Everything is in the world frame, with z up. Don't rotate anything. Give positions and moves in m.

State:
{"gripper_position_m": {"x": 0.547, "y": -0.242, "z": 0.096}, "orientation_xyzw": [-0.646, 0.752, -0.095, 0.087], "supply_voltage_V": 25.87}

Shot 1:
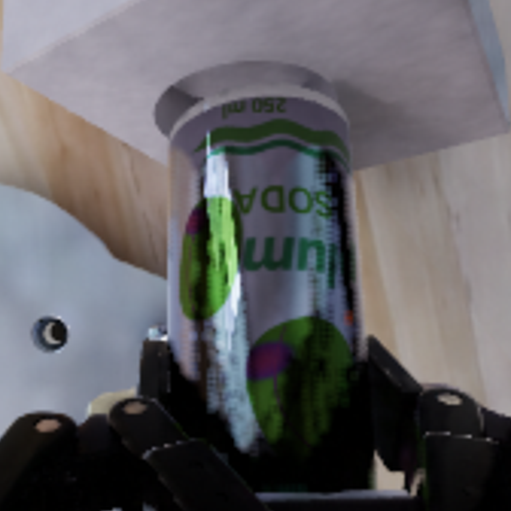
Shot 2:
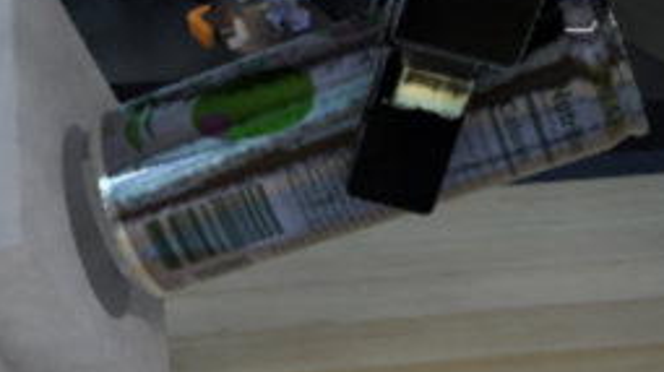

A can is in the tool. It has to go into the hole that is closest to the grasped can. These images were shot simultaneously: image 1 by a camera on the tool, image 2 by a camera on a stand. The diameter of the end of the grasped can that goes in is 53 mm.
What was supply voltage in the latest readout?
25.87 V
